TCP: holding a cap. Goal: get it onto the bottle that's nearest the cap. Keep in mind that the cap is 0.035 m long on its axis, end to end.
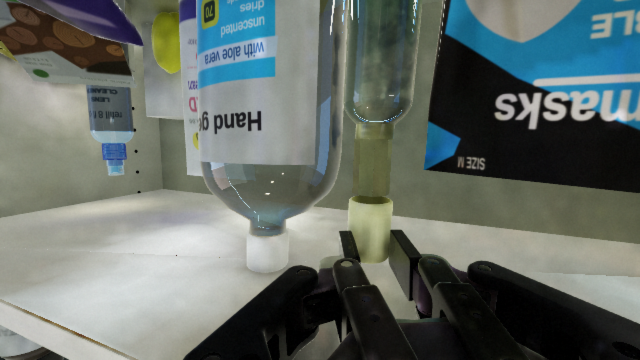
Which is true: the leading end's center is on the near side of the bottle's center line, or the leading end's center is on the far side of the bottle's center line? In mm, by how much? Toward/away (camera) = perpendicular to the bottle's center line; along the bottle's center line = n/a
Can't tell exactly from this view: somewhere between 6.0 mm to the near side and 8.0 mm to the far side. A closer look or another angle would help.
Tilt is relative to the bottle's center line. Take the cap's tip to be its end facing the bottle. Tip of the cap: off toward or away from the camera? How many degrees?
Toward, 2°
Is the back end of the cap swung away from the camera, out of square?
Yes
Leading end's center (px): [370, 199]
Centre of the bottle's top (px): [370, 193]
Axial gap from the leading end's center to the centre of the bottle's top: 3.5 mm
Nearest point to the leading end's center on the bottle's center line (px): [370, 199]
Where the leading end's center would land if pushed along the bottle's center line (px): [371, 193]
